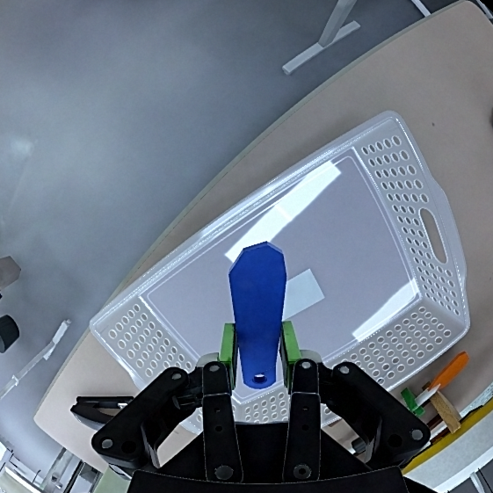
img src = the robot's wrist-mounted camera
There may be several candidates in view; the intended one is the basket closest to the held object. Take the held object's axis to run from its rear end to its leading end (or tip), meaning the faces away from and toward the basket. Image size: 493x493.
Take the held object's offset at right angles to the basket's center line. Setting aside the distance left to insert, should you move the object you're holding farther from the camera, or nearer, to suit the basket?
Farther
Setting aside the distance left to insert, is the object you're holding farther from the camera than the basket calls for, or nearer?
Nearer
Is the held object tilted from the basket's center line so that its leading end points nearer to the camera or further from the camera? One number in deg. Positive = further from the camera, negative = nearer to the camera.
-6.8
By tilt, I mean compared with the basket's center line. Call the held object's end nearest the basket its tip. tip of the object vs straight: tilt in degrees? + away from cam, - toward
-6.8°
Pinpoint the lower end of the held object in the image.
(261, 325)
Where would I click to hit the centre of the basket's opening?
(306, 340)
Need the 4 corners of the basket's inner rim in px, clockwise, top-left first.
(93, 326), (393, 115), (466, 329), (235, 455)
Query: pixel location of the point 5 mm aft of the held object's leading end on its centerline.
(261, 330)
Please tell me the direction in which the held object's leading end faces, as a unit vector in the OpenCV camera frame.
[0.03, -0.43, 0.90]
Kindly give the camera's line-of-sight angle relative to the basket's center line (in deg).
36.0°
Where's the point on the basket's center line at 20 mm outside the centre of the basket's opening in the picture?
(312, 357)
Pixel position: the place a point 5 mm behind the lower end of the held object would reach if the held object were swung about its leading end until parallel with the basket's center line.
(261, 329)
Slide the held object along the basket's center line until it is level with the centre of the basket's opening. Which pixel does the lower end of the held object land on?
(260, 317)
